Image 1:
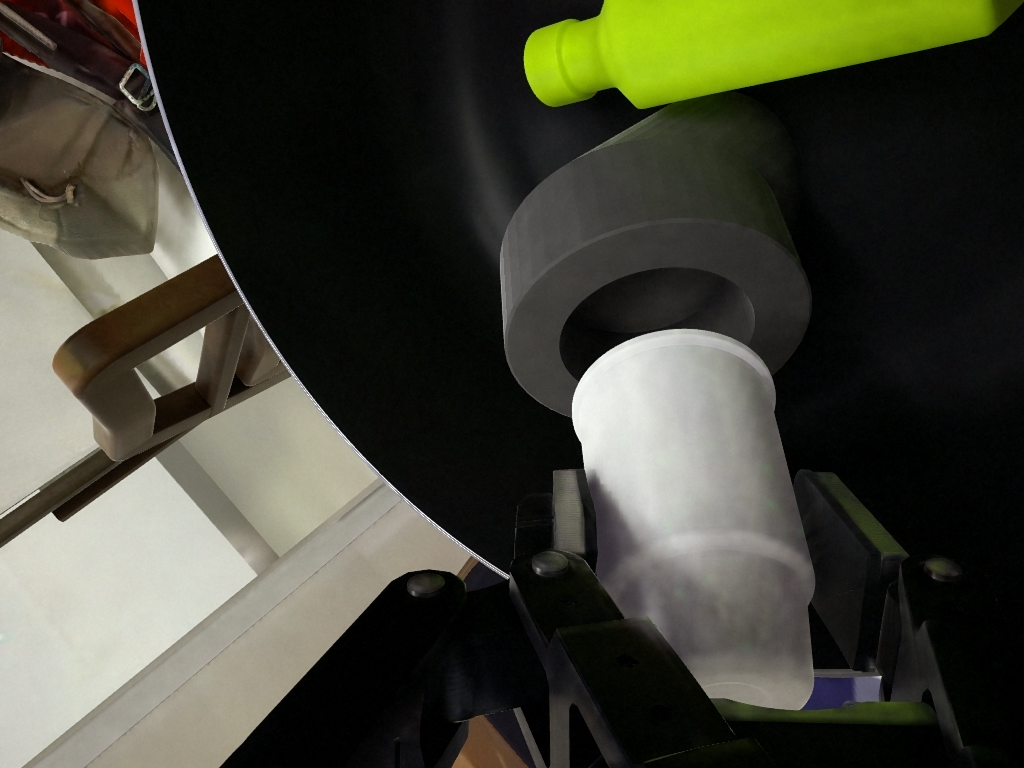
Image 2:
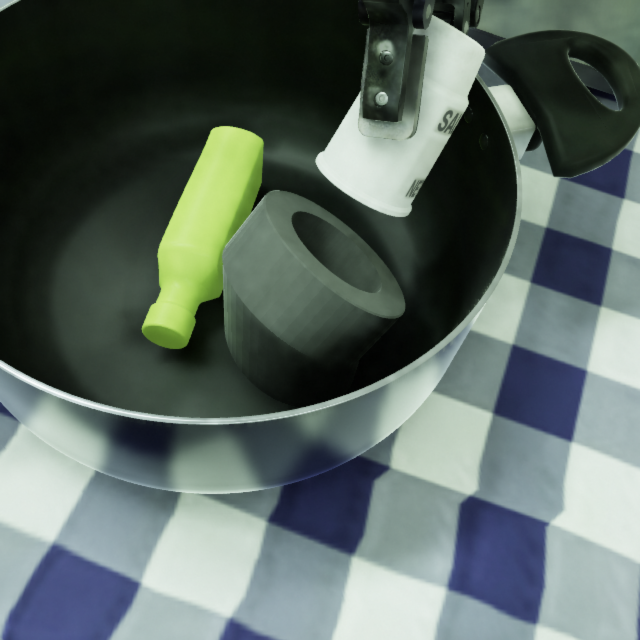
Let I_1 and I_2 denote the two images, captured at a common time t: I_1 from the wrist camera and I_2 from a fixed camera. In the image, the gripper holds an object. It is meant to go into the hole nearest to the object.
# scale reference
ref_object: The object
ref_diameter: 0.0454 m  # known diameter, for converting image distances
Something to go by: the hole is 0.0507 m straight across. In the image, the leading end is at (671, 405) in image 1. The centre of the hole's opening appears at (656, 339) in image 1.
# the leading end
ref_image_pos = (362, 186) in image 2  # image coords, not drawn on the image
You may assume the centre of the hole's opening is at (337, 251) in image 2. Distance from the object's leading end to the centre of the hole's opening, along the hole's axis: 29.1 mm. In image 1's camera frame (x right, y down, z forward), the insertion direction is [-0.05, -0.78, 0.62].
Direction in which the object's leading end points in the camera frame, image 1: [0.02, -0.68, 0.74]
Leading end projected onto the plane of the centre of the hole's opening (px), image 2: (320, 236)
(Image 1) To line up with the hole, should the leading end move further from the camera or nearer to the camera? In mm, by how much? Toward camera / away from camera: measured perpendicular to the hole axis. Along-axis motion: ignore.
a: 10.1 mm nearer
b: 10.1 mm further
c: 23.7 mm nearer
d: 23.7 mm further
b
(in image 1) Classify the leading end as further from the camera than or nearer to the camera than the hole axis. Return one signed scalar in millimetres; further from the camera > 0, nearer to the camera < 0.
-10.1
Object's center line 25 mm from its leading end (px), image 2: (393, 134)
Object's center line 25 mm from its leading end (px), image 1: (686, 490)
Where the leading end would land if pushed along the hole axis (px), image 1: (651, 313)
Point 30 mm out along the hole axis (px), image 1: (676, 433)
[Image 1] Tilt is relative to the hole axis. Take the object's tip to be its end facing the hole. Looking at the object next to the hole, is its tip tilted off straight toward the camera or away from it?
Its tip is tilted off away from the camera.
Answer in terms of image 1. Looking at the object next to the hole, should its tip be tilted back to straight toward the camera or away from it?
Its tip should be tilted back toward the camera.
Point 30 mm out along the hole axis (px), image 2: (382, 200)
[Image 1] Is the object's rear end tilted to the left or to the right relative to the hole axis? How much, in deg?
1° left
